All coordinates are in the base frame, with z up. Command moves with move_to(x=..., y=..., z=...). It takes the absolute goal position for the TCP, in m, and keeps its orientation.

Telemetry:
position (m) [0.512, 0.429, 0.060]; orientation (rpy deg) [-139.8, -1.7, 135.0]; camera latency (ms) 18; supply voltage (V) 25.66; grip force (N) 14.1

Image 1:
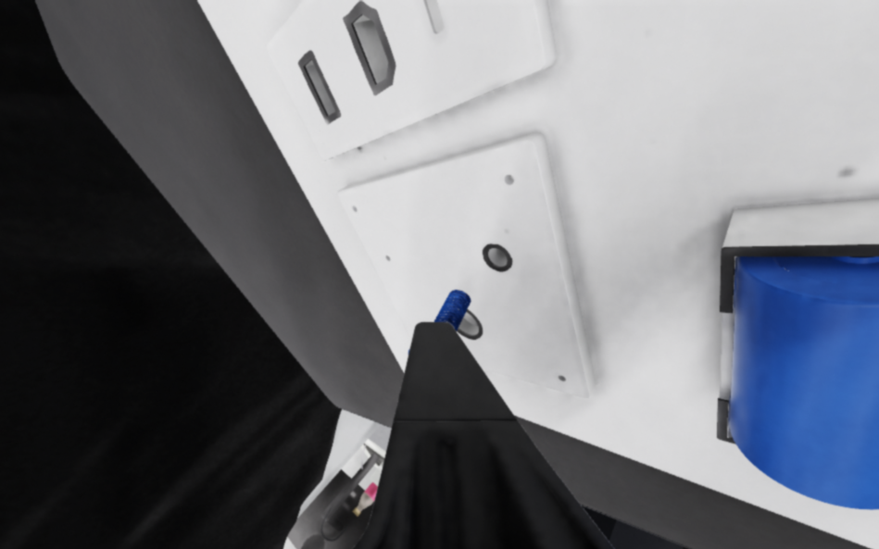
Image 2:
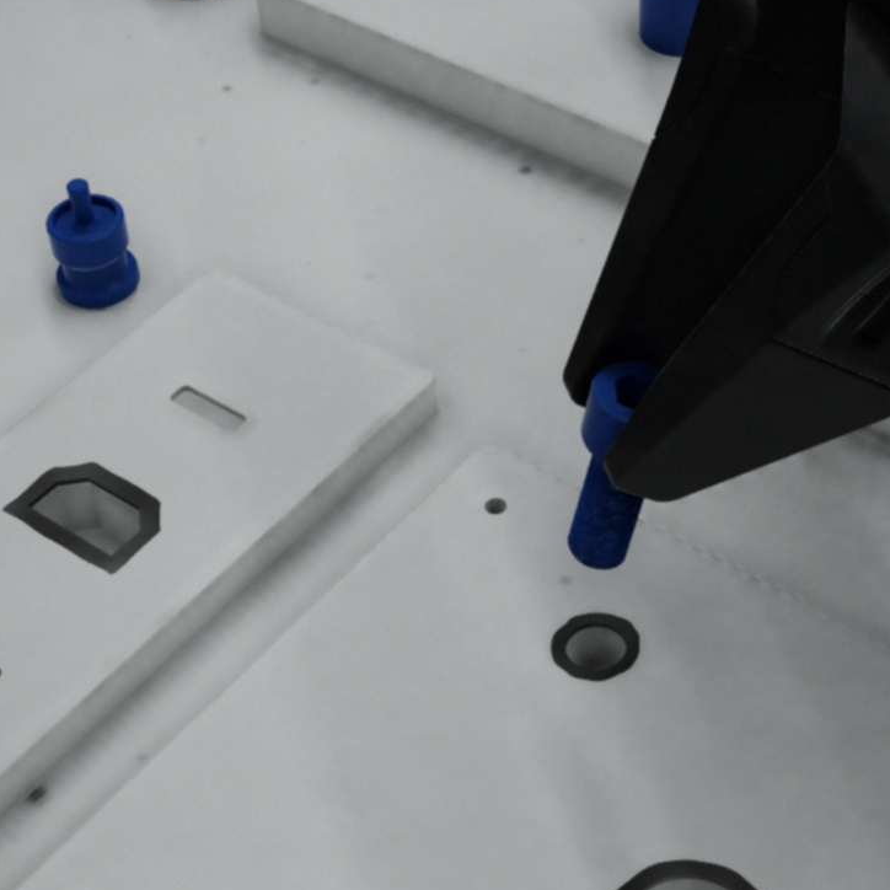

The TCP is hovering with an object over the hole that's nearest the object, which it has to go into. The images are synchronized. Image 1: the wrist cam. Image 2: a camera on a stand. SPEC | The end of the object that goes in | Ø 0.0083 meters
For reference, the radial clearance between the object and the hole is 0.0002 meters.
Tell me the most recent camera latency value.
18 ms
